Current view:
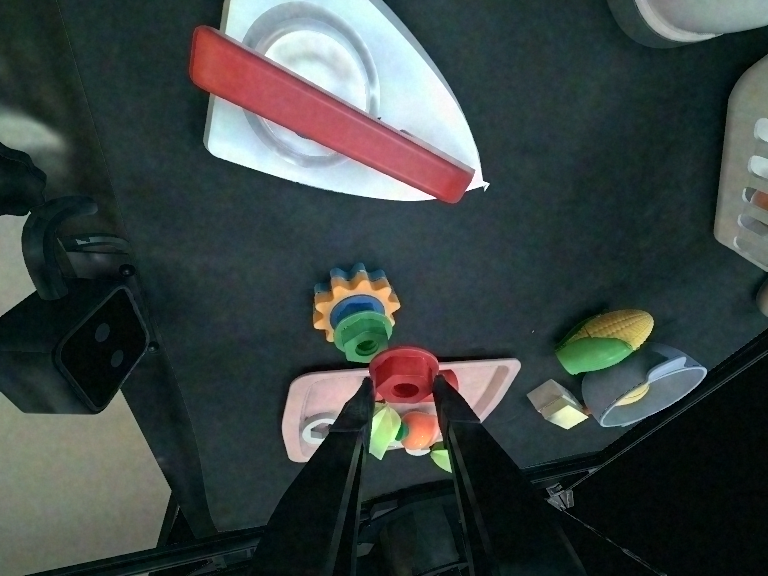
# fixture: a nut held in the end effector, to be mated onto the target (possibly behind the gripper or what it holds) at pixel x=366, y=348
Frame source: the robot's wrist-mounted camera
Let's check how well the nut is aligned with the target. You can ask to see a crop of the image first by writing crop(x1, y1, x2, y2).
crop(340, 280, 520, 460)
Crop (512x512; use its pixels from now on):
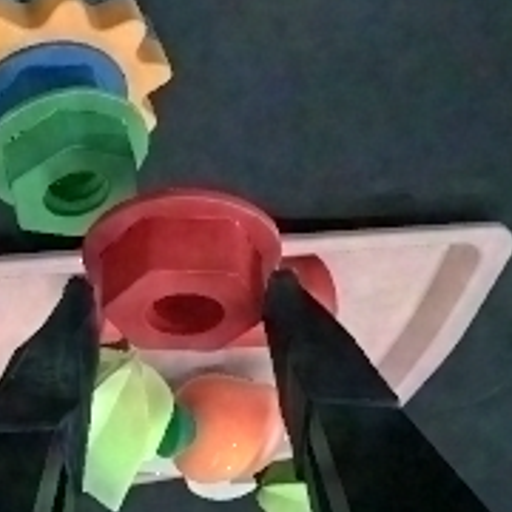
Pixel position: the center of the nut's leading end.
(181, 248)
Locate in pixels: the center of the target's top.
(76, 195)
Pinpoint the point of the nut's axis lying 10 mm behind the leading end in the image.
(183, 300)
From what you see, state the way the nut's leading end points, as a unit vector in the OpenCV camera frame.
[0.00, -0.66, 0.75]
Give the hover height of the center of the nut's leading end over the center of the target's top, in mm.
19.8
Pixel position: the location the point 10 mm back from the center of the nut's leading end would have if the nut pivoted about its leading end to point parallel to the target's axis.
(198, 297)
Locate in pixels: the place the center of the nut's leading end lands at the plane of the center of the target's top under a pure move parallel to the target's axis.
(151, 164)
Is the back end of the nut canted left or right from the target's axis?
Left
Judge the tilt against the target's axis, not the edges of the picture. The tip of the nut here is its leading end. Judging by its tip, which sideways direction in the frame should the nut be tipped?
Left
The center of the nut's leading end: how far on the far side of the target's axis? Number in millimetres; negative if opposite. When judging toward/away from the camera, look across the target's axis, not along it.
-2.2
